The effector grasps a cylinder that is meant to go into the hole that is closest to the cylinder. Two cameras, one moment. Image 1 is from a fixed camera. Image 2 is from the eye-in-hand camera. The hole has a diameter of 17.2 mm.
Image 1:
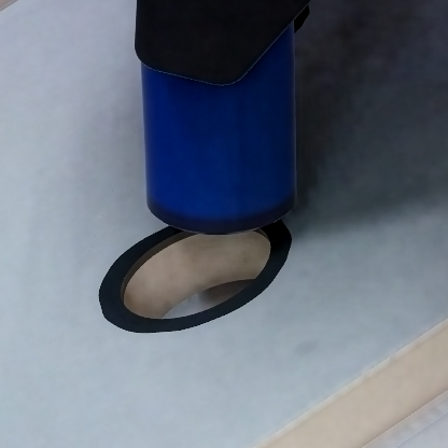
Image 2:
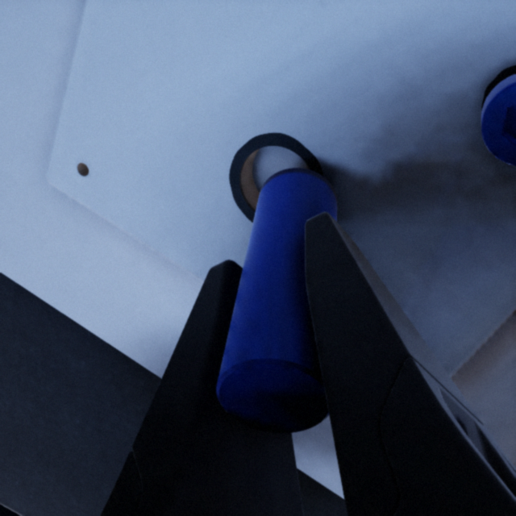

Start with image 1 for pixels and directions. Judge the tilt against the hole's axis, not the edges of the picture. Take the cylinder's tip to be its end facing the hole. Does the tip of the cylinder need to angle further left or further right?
Further right
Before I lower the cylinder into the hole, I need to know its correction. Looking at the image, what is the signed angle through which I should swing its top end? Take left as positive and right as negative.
18°
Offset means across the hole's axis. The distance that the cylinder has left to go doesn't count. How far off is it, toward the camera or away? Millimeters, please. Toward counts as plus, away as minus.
-3.6 mm
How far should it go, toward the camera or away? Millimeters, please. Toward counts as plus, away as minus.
+3.6 mm
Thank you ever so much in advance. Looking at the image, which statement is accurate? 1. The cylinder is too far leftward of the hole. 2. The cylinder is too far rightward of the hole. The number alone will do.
2
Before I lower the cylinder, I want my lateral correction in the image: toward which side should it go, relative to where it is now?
The left.
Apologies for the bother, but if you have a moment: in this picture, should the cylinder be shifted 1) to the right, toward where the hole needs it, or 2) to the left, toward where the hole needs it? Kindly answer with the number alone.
2
